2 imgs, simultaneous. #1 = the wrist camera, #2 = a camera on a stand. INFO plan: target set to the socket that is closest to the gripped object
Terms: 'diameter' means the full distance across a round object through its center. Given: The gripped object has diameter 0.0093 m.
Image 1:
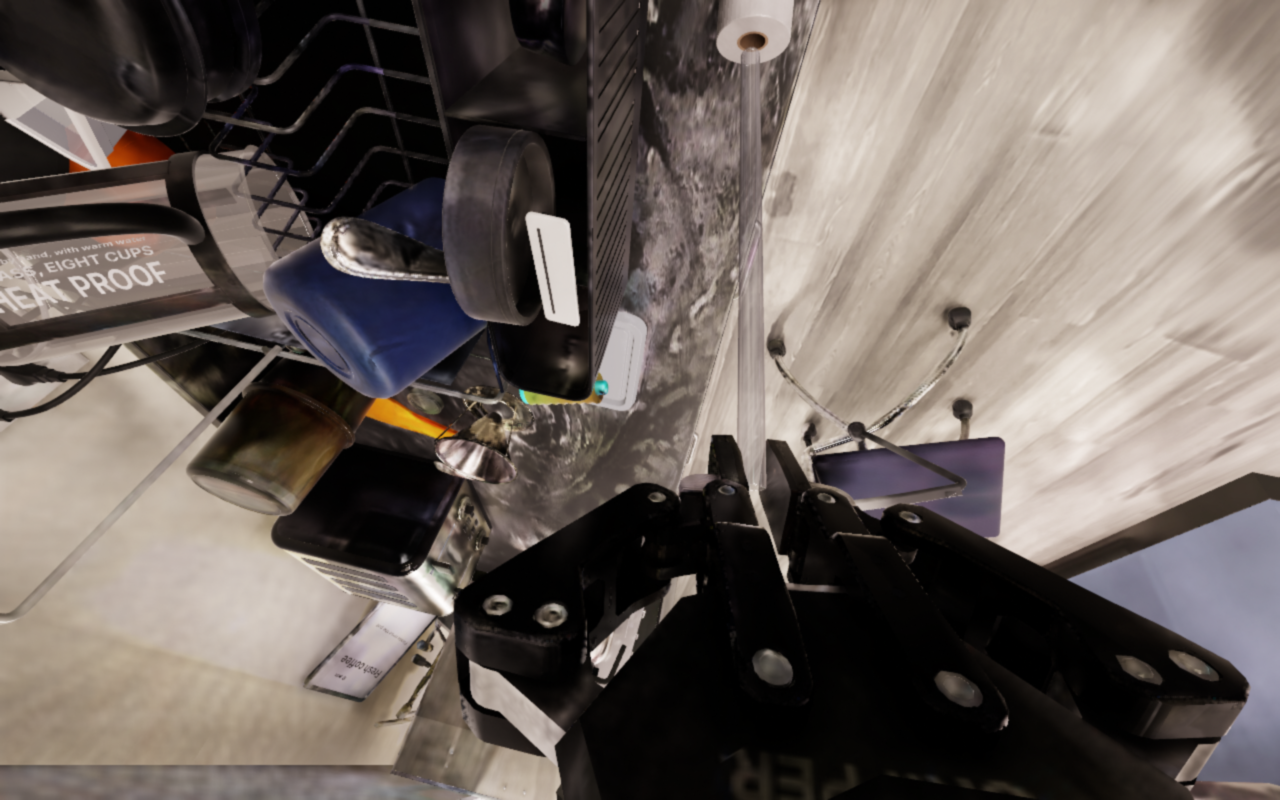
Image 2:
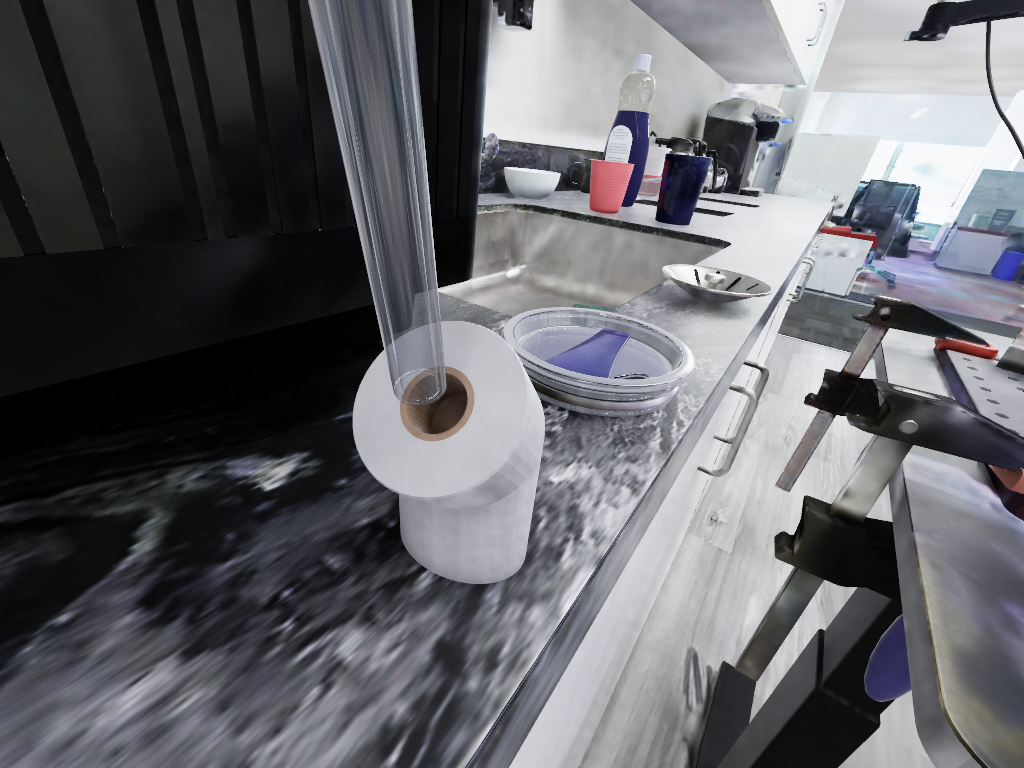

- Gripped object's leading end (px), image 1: (750, 56)
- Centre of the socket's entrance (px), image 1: (752, 42)
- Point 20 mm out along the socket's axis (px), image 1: (748, 84)
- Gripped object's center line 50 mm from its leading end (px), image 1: (750, 126)
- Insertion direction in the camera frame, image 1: [0.07, -0.99, -0.09]
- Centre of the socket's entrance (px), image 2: (436, 402)
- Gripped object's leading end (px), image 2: (420, 386)
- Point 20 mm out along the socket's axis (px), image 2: (386, 360)
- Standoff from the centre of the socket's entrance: 7 mm
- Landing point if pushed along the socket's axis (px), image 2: (435, 399)
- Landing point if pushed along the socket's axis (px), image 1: (751, 41)
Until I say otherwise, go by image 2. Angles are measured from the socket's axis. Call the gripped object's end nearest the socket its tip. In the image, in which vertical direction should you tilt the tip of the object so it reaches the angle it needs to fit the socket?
Up
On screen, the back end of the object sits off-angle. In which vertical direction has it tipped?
Up
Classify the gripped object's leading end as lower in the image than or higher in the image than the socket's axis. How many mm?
Higher, 1 mm
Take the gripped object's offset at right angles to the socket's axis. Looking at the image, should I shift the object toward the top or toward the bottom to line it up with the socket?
Shift it toward the bottom of the image.
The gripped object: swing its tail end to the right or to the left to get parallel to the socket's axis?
Left
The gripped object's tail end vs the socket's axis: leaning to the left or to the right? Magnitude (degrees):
Right, 14 degrees
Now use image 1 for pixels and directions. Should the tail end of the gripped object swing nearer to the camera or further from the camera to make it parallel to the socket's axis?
Further
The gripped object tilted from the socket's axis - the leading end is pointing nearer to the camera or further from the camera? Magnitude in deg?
Further, 27 degrees
